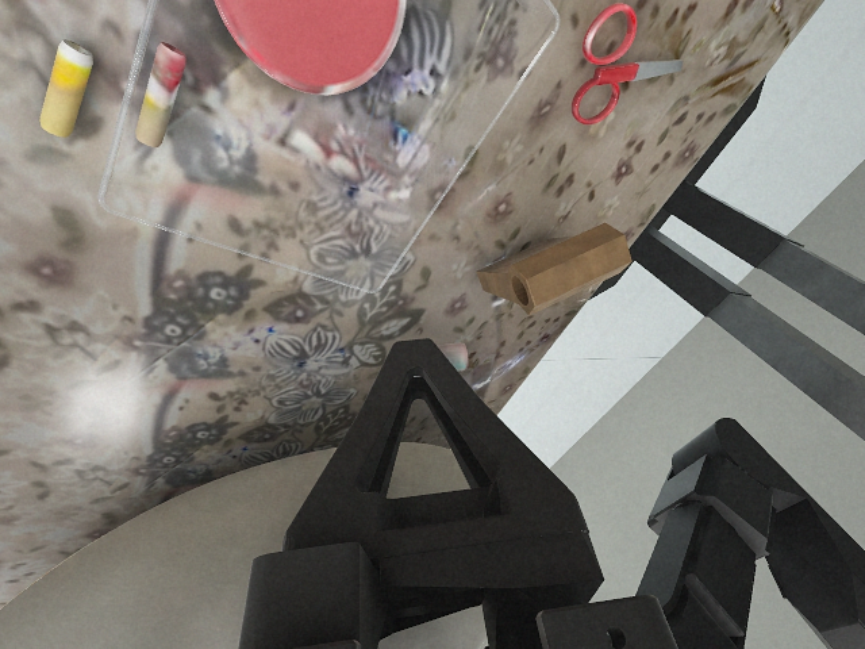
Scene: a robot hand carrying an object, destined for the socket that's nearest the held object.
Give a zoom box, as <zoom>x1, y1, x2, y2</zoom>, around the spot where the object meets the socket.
<zoom>430, 250, 610, 430</zoom>
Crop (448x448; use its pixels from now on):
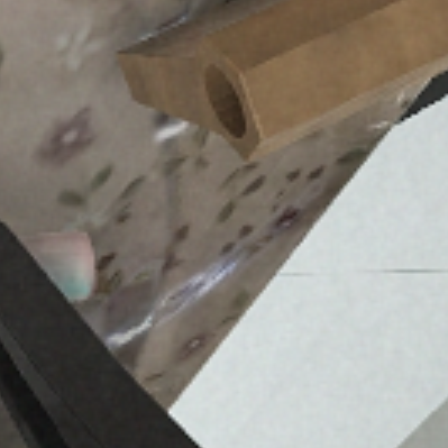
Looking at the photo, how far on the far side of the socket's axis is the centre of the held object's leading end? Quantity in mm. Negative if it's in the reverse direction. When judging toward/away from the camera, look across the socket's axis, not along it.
3.7
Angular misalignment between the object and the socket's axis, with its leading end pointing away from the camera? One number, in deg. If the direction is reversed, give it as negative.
-0.2
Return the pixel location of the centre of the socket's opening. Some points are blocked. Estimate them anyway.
(224, 101)
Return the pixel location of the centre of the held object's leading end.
(90, 263)
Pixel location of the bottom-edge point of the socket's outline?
(242, 138)
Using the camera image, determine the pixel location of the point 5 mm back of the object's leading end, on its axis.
(57, 267)
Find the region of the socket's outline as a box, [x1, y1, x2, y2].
[203, 64, 246, 138]
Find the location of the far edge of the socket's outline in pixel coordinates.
(213, 108)
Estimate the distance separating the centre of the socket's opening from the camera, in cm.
15.5 cm
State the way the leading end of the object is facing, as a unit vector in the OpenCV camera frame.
[0.99, -0.12, 0.08]
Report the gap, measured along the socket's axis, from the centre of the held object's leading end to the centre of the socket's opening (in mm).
28.9
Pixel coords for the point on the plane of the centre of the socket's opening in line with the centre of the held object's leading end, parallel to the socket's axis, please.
(255, 185)
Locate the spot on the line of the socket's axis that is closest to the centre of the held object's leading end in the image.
(54, 179)
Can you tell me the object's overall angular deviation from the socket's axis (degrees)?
17.8
